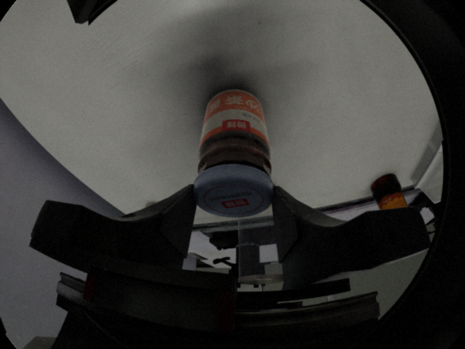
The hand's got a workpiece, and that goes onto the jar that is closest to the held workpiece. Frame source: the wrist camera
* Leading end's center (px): [233, 189]
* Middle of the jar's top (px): [234, 183]
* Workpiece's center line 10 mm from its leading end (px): [233, 200]
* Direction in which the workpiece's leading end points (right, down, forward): [0.02, -0.80, 0.60]
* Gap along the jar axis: 1.0 mm
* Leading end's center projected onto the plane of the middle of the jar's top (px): [233, 188]
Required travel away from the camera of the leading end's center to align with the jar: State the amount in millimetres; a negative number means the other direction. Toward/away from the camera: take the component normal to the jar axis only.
-5.9
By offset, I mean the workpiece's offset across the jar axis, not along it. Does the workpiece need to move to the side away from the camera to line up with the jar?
No
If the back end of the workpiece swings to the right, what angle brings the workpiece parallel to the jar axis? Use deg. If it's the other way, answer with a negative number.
1
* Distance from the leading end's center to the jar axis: 5.9 mm
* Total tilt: 1°
